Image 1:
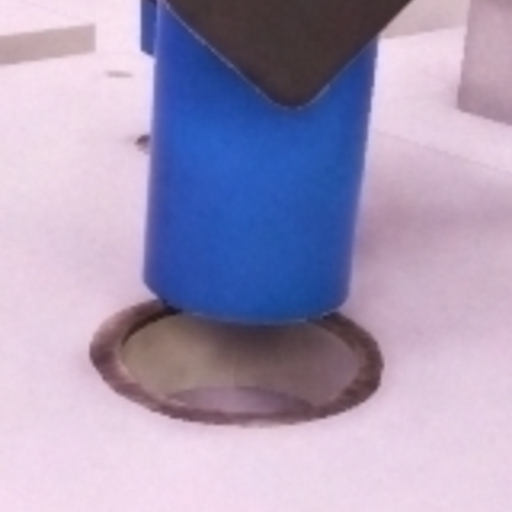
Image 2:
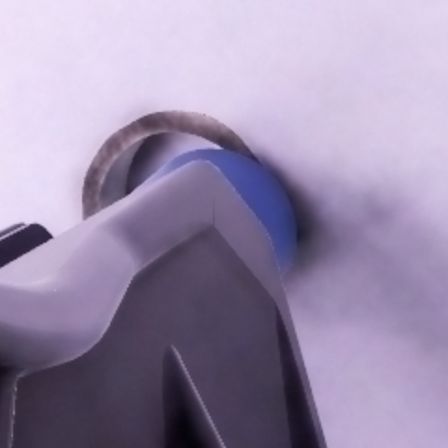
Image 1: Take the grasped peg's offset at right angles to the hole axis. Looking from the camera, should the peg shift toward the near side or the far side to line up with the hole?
Near side
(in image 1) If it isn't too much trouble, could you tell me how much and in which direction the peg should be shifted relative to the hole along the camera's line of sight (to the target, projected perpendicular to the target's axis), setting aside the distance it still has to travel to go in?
5 mm toward the camera
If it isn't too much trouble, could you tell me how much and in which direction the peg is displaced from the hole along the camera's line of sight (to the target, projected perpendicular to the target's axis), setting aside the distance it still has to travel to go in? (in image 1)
5 mm away from the camera
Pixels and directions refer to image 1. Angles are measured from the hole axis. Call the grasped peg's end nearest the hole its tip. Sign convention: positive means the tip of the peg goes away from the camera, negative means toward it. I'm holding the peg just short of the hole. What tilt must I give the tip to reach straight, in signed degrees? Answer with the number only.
3
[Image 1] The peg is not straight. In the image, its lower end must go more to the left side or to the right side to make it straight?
right
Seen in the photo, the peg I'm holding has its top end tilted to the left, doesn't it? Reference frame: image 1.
No
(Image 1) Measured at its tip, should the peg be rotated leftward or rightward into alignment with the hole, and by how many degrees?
Rightward, 2°
